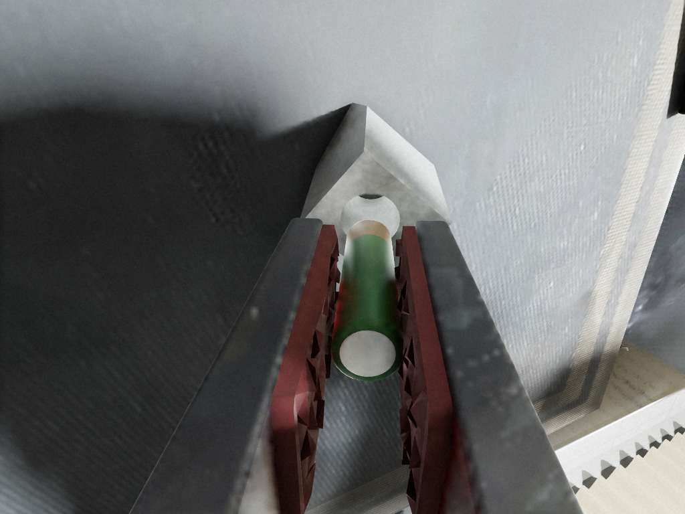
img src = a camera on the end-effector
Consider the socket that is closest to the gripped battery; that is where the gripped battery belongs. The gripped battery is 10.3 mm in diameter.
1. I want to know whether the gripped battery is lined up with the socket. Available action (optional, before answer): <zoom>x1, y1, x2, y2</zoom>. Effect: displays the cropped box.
<zoom>250, 140, 500, 390</zoom>
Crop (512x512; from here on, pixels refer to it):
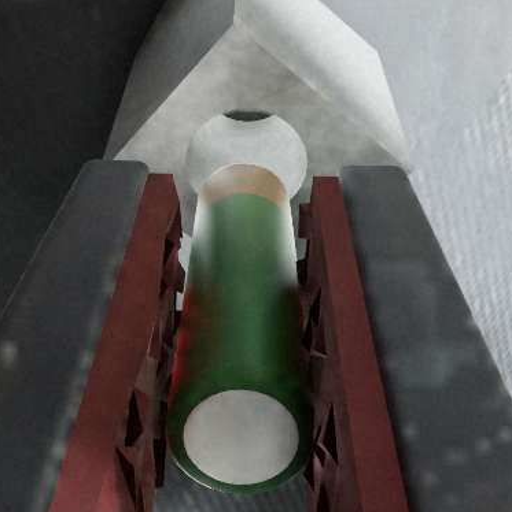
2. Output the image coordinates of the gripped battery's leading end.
(243, 200)
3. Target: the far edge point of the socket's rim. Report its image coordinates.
(244, 216)
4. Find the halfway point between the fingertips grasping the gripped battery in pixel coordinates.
(240, 260)
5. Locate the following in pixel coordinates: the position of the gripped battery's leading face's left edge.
(199, 199)
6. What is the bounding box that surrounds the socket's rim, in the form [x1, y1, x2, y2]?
[185, 109, 306, 215]
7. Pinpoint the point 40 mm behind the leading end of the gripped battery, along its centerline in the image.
(241, 401)
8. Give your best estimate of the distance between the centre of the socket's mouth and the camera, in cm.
10.1 cm
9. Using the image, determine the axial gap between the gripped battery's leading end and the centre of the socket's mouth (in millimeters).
5 mm
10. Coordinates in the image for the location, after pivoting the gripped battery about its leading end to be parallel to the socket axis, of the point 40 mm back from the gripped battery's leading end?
(236, 472)
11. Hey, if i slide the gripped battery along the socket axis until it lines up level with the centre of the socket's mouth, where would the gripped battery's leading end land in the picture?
(244, 180)
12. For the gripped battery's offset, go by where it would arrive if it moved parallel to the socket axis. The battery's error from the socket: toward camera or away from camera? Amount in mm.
Away from camera, 2 mm.
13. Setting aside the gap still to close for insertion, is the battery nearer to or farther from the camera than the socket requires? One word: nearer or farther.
farther
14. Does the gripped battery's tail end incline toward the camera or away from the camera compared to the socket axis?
Toward
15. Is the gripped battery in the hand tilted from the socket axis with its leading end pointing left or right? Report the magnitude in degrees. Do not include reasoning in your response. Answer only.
0 degrees
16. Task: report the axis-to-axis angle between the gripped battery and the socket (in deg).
10 degrees
